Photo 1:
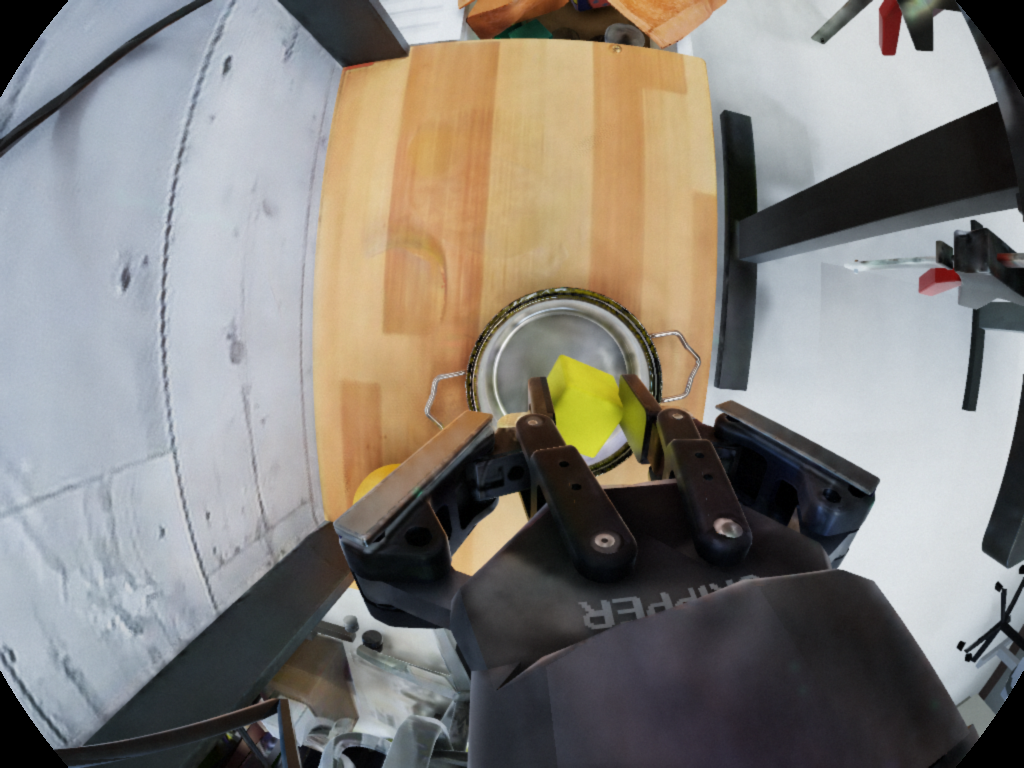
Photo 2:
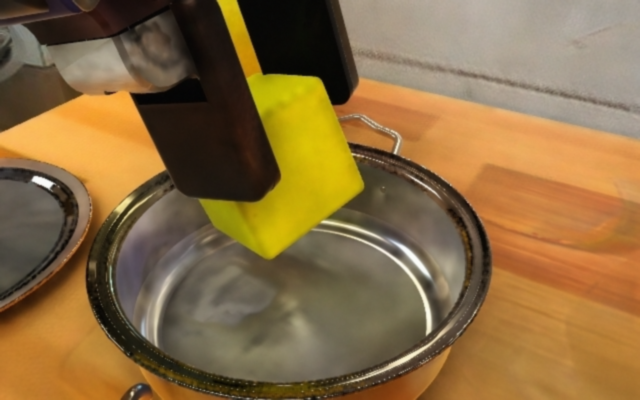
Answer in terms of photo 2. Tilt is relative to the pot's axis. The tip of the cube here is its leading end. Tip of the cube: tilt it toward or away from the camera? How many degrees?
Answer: Away, 7°
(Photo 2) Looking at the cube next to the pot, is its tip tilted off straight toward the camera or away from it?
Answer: Its tip is tilted off toward the camera.
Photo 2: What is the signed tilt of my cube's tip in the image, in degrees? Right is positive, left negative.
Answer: 21°
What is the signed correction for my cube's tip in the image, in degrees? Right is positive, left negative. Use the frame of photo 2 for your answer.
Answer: -21°
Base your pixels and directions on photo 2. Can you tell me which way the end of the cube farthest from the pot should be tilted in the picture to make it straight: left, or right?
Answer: Right
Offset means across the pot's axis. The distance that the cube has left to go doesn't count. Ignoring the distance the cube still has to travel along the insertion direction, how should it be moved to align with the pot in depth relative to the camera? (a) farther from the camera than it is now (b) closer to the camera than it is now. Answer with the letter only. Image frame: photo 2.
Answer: a
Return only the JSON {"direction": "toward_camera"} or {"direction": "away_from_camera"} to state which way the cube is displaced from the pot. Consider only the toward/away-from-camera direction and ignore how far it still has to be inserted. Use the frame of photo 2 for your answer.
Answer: {"direction": "toward_camera"}
